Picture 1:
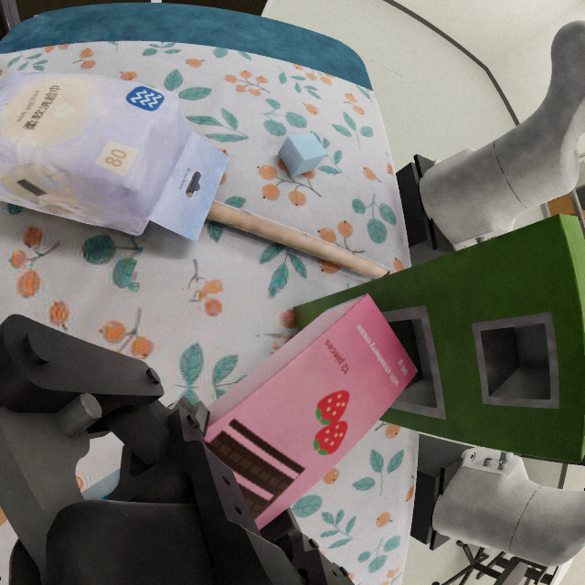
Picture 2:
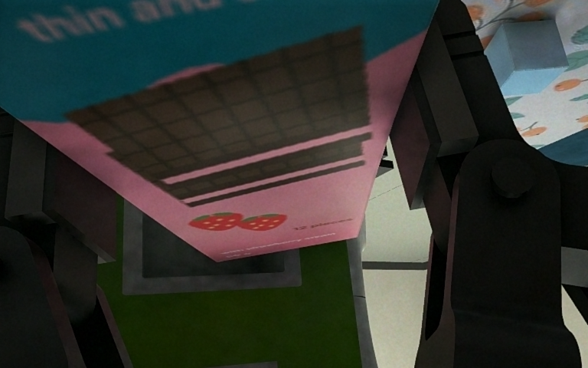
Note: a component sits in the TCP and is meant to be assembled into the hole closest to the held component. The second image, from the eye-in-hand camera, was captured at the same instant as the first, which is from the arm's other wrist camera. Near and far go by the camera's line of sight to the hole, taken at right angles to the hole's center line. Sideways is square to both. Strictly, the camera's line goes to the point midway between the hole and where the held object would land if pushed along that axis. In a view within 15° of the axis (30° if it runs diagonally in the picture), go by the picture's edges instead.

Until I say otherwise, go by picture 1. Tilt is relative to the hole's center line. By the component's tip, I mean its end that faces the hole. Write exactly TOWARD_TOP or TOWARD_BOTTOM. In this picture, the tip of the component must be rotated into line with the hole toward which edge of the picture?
TOWARD_BOTTOM
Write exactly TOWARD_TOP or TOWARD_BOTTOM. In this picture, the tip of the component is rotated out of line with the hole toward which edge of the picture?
TOWARD_TOP
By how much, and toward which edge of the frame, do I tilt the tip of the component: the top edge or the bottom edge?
22° toward the bottom edge
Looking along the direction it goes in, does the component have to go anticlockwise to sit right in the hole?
No
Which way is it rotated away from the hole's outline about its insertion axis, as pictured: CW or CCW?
CCW
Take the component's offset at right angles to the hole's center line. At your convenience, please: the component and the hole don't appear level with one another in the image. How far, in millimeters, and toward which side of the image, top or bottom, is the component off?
Toward the top, 21.3 mm
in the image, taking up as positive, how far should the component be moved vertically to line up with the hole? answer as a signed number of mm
-21.3 mm
